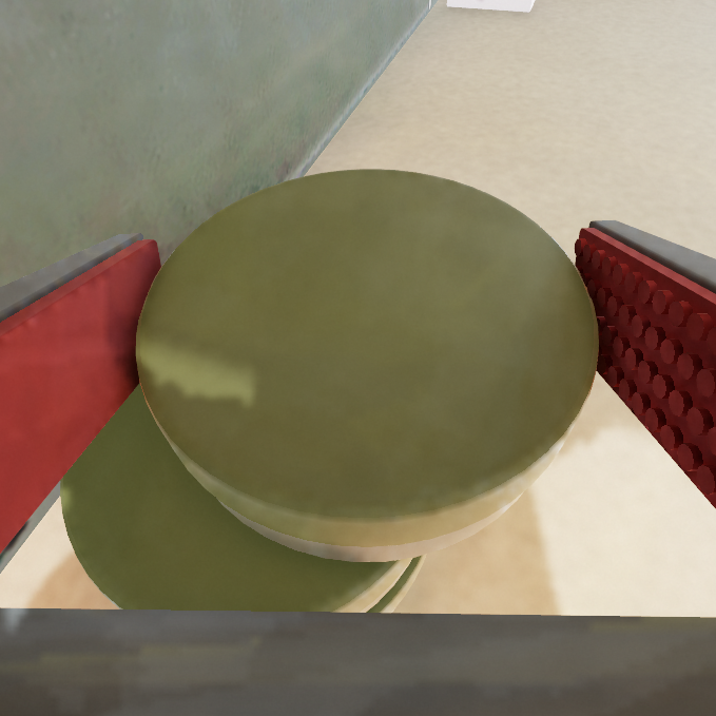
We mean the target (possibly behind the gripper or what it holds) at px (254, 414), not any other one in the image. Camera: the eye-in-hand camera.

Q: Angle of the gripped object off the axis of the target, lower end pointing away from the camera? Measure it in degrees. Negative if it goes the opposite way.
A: -0.8
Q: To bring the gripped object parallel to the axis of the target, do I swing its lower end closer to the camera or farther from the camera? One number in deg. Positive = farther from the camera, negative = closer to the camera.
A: 0.8
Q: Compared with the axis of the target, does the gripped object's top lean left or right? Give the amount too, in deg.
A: right, 1.2 degrees
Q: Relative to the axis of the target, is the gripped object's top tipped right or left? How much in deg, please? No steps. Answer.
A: right, 1.2 degrees
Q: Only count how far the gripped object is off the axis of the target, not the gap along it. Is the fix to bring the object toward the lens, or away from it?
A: Toward the lens, 3.1 mm.
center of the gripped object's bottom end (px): [364, 371]
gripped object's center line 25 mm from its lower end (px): [361, 288]
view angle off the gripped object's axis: 35.3 degrees
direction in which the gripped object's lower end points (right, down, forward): [0.05, 0.67, 0.74]
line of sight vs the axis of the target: 32.5 degrees
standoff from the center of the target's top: 1.3 mm
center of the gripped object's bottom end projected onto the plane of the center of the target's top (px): [364, 375]
